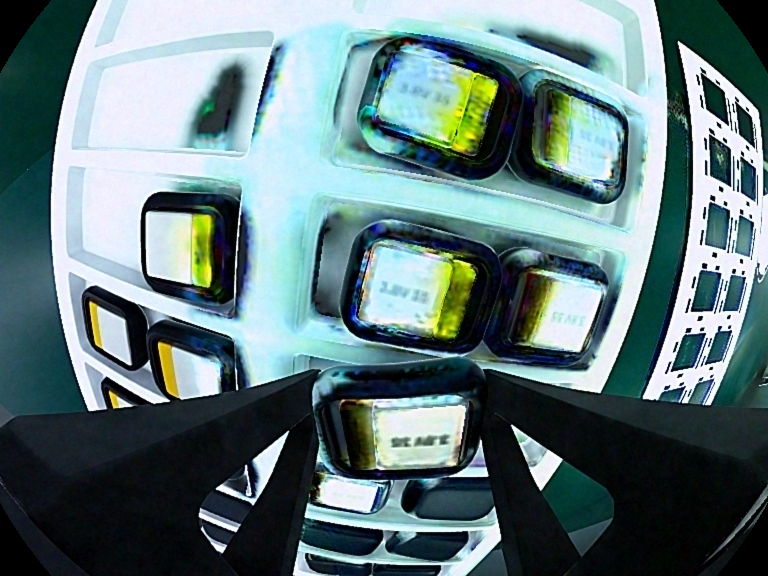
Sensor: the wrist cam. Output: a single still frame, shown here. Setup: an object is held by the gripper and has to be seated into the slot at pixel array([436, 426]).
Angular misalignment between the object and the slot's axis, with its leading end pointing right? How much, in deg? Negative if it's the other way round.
-1

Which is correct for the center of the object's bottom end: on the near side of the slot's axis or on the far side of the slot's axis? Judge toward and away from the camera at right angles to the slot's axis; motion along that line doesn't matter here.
Near side

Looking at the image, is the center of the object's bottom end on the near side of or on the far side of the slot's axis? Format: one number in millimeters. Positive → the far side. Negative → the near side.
-24.8
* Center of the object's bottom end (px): (397, 409)
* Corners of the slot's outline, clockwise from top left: (288, 351), (581, 383), (538, 465), (291, 446)
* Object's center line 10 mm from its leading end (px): (397, 431)
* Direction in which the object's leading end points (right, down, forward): [0.02, -0.28, 0.96]
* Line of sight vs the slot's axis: 43 degrees
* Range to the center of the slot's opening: 12.4 cm

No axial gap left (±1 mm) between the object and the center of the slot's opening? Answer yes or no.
No
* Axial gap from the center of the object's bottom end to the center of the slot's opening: 17.0 mm
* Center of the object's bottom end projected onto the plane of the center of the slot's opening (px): (397, 379)
